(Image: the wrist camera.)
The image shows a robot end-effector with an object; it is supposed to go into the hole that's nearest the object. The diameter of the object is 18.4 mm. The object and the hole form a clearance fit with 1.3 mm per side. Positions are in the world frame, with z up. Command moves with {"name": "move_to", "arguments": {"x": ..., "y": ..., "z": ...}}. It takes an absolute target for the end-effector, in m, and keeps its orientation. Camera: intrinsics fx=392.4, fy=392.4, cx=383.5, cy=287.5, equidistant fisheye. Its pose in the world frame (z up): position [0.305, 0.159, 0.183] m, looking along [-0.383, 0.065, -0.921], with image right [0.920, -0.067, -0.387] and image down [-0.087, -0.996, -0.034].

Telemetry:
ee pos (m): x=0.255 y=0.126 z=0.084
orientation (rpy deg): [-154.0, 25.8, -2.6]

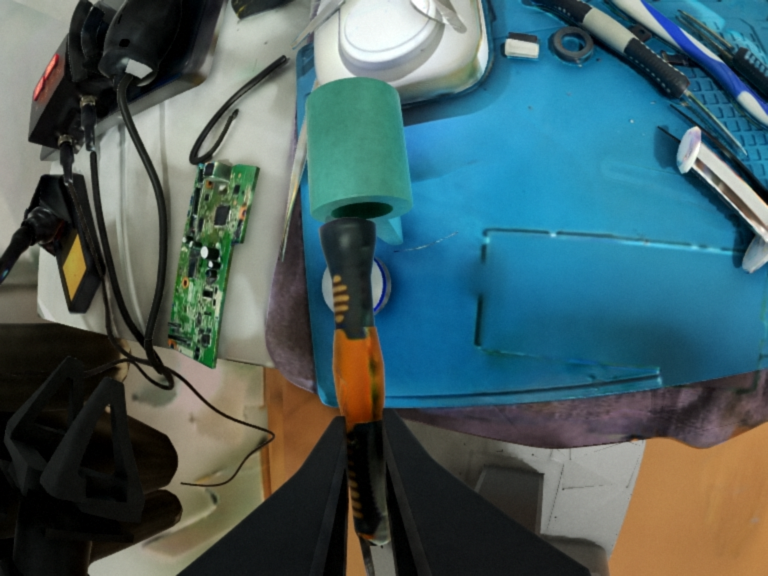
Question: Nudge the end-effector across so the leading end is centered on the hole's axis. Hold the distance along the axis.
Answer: {"name": "move_to", "arguments": {"x": 0.257, "y": 0.126, "z": 0.077}}
